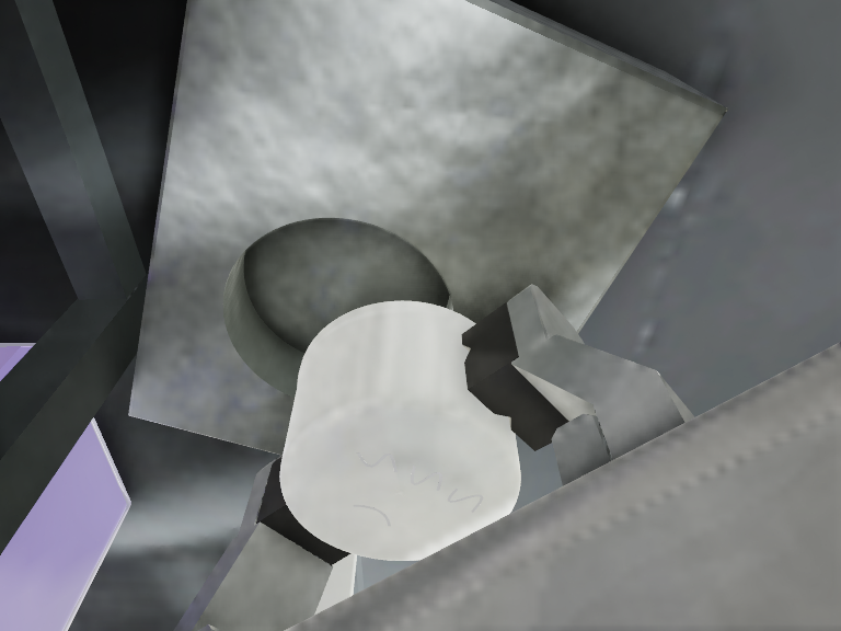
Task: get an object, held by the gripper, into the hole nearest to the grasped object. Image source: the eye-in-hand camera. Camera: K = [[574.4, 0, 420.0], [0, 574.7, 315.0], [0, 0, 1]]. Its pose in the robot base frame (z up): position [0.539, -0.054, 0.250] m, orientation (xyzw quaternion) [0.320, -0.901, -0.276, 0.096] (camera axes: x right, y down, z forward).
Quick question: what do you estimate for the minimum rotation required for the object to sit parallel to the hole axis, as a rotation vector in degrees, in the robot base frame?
[0, 0, 0]
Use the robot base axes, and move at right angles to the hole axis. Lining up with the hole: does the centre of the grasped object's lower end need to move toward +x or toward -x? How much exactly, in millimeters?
16.4 mm +x
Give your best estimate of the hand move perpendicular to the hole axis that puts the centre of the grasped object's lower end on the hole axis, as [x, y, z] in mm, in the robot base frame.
[16.4, -0.2, 0.0]
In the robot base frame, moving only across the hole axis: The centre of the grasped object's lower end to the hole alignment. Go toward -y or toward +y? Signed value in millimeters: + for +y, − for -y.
-0.2
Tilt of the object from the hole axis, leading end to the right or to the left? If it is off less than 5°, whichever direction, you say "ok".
ok
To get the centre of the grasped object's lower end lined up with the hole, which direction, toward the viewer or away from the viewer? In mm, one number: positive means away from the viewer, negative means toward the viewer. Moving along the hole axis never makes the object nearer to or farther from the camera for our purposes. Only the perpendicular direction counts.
-8.6
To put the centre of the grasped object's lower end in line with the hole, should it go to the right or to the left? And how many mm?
14.0 mm left
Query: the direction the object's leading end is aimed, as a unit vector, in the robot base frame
[0.01, 0.00, -1.00]
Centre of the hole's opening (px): [339, 323]
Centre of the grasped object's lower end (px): [403, 387]
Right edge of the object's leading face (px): [505, 397]
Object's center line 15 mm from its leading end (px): [402, 444]
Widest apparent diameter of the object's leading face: 208 px
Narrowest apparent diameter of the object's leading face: 158 px
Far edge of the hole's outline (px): [332, 407]
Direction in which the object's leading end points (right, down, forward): [0.00, -0.56, 0.83]
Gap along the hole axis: 6.6 mm
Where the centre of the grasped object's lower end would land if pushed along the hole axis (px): [404, 365]
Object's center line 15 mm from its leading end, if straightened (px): [401, 444]
